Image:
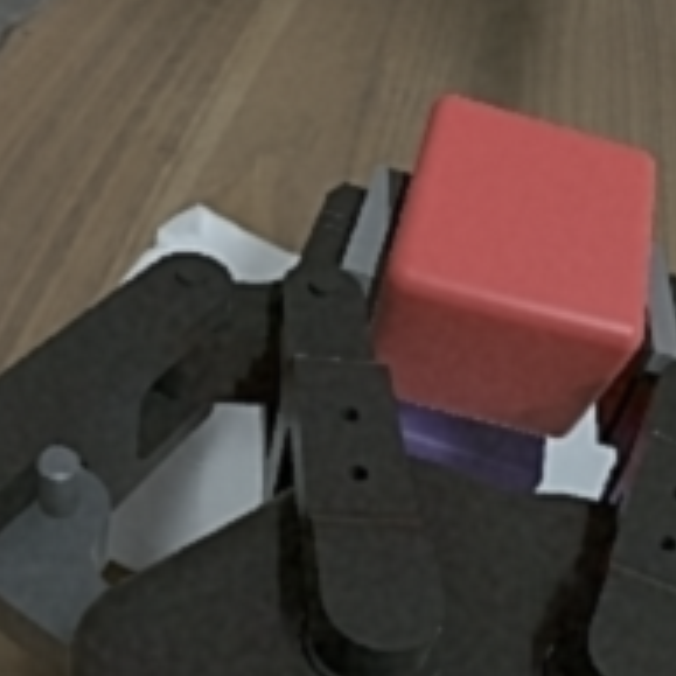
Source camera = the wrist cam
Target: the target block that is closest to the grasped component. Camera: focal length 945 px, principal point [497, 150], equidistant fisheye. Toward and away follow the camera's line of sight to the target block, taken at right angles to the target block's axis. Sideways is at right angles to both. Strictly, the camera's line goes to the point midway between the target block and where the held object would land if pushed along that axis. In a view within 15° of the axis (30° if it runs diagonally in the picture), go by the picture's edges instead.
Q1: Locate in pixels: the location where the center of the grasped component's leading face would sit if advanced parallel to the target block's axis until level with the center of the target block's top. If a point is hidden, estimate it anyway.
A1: [451, 367]
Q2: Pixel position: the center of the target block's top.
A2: [465, 373]
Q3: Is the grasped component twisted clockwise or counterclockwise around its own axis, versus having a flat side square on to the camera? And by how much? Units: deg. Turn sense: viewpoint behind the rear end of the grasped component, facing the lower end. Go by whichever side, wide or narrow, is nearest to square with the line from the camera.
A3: 12° counterclockwise
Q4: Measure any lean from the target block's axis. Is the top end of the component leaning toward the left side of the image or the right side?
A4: Left side
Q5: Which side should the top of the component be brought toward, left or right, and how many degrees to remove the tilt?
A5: Right, 5°
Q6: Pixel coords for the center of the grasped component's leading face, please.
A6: [479, 328]
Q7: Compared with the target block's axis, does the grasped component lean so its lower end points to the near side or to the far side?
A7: far side
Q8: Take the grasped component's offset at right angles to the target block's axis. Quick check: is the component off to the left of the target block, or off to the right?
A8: It's off to the left.
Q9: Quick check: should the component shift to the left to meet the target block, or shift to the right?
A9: It should shift to the right.
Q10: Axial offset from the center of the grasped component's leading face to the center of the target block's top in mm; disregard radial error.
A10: 14.5 mm
